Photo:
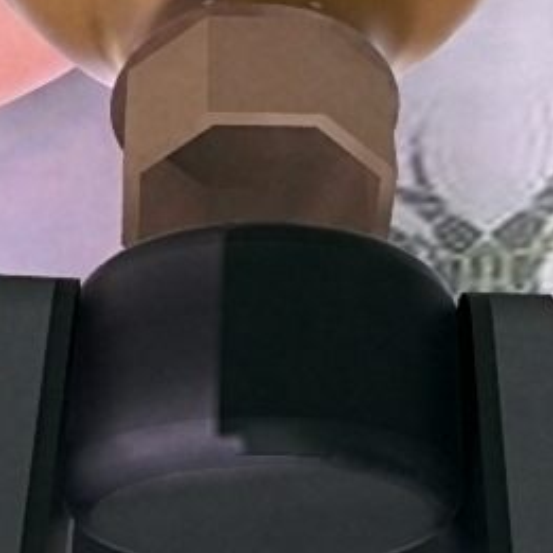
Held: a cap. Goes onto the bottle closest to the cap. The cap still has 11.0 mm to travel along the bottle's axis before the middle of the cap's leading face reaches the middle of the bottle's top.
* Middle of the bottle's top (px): [256, 210]
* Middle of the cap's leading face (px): [266, 293]
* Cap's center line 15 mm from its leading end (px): [262, 485]
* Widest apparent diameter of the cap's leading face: 373 px
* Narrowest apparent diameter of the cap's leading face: 154 px
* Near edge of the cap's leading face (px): [262, 209]
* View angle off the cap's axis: 67°
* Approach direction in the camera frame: [-0.06, -0.61, 0.79]
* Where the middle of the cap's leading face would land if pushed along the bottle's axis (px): [263, 188]
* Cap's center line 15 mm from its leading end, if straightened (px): [270, 459]

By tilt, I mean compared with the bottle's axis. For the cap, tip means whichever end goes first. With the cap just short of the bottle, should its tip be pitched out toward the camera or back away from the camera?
Back away from the camera

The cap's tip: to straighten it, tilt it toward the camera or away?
Away, by 15°.

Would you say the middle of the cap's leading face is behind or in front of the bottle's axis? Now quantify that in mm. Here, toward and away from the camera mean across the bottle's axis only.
In front, 2.8 mm

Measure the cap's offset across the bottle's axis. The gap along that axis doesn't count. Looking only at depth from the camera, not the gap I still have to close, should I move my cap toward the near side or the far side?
Toward the far side.

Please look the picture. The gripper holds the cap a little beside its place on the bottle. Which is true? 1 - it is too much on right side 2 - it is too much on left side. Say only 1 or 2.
1

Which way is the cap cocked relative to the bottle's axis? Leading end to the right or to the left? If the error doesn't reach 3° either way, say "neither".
neither
